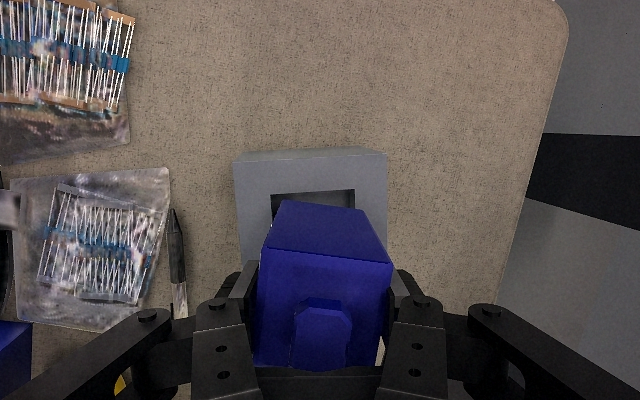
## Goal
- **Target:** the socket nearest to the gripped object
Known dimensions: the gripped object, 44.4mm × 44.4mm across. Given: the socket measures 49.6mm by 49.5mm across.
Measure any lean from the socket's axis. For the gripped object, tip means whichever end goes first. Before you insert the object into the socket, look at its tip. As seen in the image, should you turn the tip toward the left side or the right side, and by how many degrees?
The left side, 6 degrees

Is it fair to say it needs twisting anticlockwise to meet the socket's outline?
Yes

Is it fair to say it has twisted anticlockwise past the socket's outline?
No

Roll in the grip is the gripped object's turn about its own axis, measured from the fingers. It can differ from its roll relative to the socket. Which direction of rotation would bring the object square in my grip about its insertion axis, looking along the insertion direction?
Counterclockwise
